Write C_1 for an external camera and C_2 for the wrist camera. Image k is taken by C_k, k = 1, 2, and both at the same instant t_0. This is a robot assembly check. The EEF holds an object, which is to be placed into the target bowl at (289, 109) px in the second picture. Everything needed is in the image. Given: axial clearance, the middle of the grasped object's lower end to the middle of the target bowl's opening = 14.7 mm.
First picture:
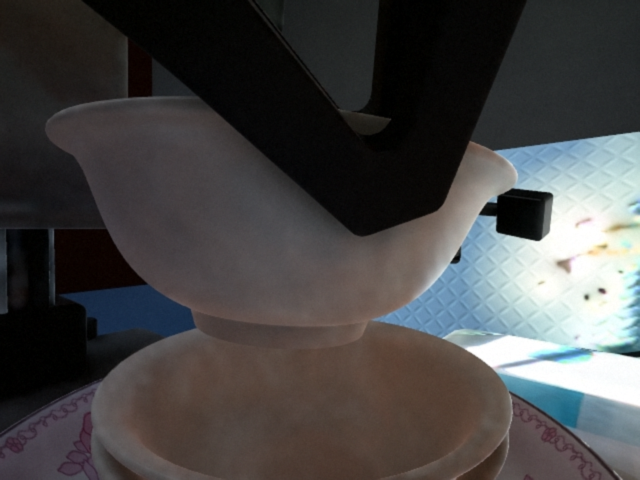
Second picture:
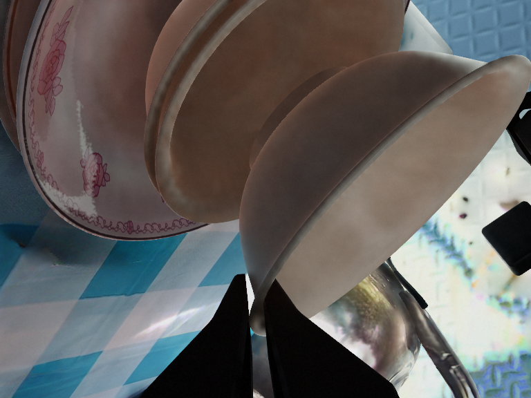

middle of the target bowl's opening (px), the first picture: [308, 362]
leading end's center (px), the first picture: [281, 322]
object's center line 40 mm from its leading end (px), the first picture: [292, 186]
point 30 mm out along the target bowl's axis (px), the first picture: [308, 268]
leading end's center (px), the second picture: [304, 124]
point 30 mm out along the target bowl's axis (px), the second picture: [345, 159]
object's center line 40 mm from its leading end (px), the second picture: [387, 205]
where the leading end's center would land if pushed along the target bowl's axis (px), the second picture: [276, 100]
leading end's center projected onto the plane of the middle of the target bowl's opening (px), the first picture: [280, 372]
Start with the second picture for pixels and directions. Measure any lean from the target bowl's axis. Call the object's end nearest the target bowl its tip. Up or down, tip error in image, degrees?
Up 2°
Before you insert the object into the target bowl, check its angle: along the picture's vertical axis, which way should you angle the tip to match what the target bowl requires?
Down
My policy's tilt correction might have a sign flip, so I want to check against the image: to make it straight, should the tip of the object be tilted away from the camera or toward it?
The tip should be tilted away from the camera.
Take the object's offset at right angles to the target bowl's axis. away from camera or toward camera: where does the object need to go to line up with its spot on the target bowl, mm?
away from camera, 11 mm
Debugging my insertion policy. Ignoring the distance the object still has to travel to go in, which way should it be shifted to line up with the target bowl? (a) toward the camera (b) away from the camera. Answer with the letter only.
b
